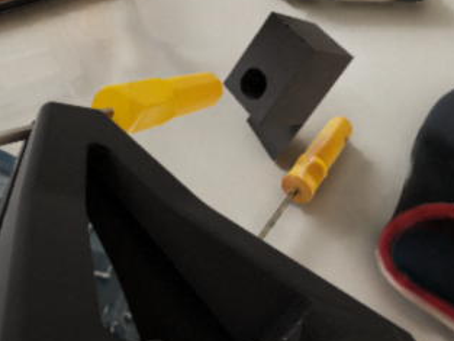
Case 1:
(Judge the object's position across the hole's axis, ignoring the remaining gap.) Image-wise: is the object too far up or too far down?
Too far down

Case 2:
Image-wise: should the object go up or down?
Up

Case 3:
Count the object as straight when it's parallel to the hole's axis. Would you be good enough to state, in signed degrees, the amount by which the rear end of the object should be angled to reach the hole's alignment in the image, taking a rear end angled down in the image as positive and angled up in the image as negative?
-8°

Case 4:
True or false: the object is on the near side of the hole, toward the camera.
True

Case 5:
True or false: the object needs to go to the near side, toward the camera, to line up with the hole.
False

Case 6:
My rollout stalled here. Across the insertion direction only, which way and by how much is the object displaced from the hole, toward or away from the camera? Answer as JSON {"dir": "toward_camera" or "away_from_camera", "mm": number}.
{"dir": "toward_camera", "mm": 5.1}

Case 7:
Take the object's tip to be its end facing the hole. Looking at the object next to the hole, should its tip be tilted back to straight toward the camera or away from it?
Its tip should be tilted back toward the camera.

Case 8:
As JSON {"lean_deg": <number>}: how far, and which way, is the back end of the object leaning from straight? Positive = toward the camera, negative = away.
{"lean_deg": 13}

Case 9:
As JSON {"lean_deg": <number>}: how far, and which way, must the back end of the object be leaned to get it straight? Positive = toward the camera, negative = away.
{"lean_deg": -13}
